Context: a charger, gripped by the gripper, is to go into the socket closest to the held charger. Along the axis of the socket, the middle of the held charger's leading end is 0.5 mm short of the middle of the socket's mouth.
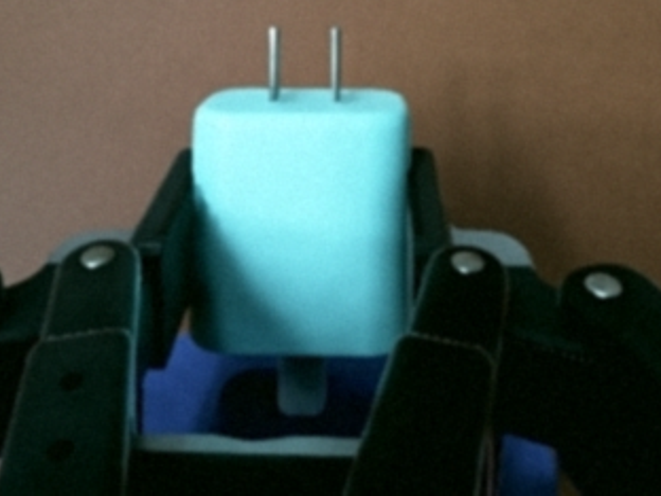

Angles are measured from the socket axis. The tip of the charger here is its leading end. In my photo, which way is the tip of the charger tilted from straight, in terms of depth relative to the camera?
Toward the camera
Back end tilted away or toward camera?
away
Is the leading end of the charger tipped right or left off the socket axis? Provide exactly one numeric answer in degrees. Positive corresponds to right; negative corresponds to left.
5
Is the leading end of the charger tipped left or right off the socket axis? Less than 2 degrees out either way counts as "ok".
Right
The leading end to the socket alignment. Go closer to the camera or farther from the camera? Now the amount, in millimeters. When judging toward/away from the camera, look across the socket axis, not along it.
Closer, 1 mm
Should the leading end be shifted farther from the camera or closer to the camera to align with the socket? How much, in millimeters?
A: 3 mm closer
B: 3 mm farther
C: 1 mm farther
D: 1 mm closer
D
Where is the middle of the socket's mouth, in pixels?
(327, 421)
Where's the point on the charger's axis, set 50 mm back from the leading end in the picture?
(304, 148)
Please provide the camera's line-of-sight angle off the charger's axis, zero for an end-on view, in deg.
61 degrees
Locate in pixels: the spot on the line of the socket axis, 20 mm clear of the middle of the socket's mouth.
(336, 315)
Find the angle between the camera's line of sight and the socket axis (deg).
58 degrees
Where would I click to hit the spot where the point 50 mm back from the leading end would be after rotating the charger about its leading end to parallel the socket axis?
(323, 152)
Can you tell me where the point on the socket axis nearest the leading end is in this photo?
(327, 418)
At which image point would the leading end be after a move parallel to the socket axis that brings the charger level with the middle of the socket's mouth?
(301, 413)
